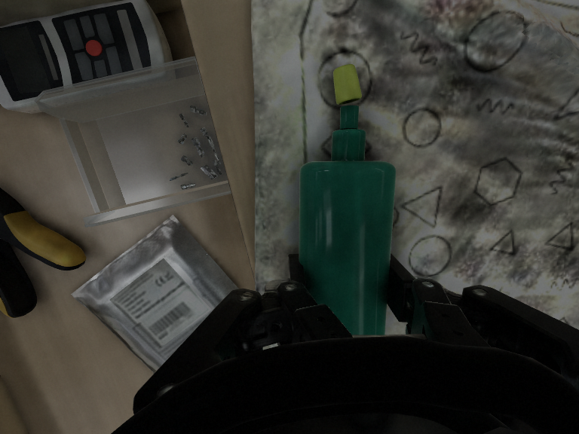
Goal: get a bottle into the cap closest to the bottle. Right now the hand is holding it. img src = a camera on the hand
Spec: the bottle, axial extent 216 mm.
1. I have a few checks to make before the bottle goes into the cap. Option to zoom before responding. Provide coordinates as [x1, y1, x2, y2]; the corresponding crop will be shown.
[290, 60, 390, 160]
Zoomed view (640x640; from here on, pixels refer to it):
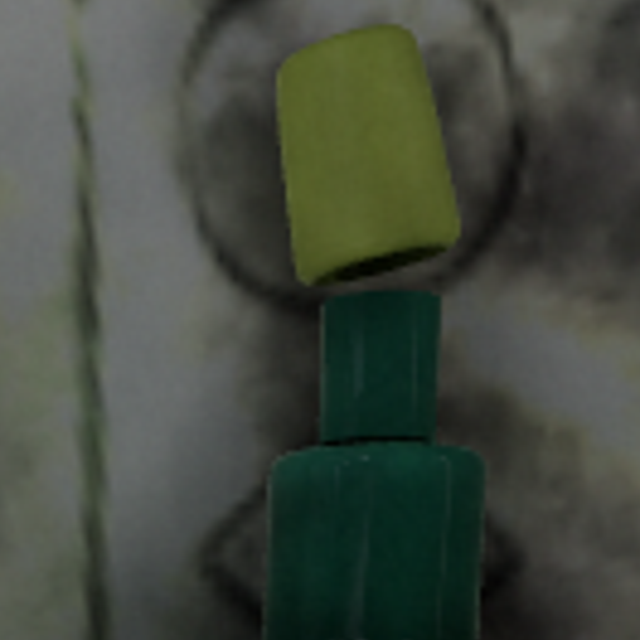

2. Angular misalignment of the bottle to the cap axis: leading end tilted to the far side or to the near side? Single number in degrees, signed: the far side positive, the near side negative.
4

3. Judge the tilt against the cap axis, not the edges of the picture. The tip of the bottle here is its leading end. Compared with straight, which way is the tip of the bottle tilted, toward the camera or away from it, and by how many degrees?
Away from the camera, 4°

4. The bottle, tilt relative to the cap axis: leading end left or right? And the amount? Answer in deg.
12° right

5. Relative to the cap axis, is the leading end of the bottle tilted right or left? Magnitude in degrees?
12° right

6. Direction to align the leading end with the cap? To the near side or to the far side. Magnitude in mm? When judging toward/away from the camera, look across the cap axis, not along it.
Can't tell exactly from this view: probably between 5.0 mm to the near side and 7.0 mm to the far side. A closer look or another angle would help.

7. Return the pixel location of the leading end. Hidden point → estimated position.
(381, 301)

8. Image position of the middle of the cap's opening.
(379, 264)

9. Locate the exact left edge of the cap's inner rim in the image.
(312, 282)

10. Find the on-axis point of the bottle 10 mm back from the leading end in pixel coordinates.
(377, 441)

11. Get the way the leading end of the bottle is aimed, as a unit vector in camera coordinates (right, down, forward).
[0.00, -0.98, -0.19]

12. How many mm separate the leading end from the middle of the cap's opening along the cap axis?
2.2 mm

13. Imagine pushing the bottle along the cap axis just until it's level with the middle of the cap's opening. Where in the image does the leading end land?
(376, 270)

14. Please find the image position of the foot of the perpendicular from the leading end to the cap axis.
(384, 296)

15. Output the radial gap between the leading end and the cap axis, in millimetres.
2.9
